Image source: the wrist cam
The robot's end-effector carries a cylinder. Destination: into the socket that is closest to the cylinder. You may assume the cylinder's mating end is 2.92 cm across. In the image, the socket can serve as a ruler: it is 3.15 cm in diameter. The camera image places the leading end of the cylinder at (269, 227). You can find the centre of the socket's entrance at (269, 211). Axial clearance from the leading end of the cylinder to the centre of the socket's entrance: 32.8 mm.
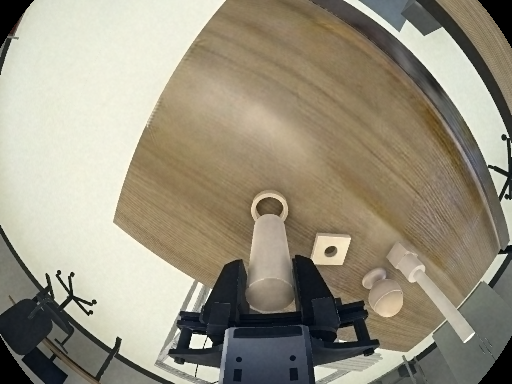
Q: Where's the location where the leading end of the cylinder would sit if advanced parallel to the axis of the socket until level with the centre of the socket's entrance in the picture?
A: (269, 214)

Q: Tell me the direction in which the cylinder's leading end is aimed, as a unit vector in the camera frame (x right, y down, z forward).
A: [0.05, -0.28, 0.96]

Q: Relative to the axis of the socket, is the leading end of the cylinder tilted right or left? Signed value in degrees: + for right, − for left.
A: -1.0

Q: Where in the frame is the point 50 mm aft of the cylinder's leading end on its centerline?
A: (270, 257)

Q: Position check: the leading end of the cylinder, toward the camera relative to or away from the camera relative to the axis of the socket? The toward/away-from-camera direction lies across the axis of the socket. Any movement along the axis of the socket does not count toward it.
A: away

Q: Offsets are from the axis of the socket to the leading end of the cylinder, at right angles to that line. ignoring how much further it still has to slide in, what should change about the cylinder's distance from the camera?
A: make it closer

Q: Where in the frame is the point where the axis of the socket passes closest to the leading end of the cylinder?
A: (269, 224)
